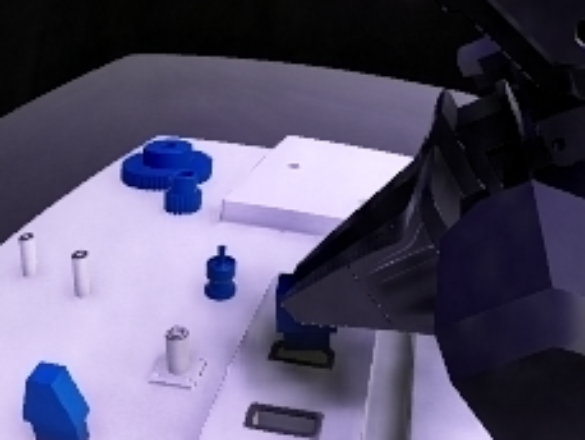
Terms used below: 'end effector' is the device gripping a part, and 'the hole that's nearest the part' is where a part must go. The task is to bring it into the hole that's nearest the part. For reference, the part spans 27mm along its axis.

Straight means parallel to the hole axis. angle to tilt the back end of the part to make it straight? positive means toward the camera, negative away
-9°

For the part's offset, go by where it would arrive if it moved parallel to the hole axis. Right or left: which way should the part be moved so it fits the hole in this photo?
left

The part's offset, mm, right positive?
2 mm
